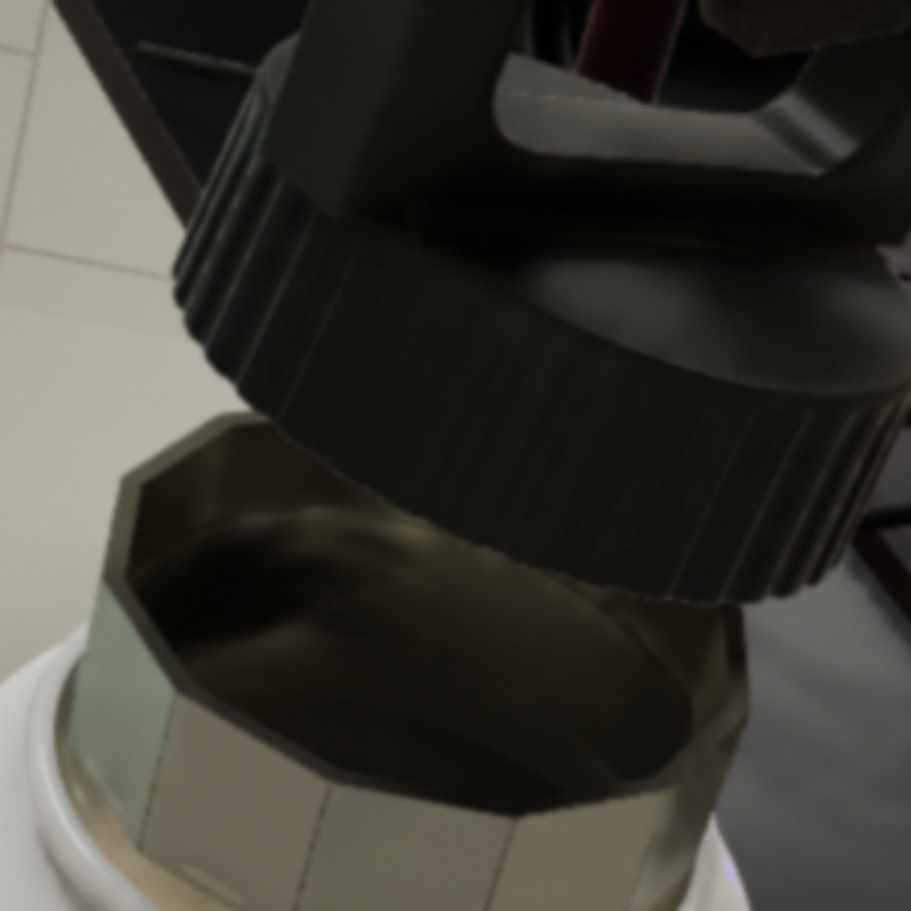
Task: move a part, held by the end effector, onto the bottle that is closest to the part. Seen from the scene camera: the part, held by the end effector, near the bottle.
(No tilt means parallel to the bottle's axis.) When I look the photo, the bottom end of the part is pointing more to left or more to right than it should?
left

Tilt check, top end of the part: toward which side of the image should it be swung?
Left

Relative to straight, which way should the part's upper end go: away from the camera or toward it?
Its upper end should go toward the camera.

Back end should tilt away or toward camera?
toward

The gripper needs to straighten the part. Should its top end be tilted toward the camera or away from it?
toward

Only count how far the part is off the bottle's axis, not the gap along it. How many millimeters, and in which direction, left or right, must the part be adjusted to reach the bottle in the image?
2.1 mm, left

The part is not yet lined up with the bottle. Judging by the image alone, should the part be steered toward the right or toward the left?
Toward the left

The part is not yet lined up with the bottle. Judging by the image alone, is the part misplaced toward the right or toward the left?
Toward the right

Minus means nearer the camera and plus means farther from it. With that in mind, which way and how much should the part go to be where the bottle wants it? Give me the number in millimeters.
-14.8 mm
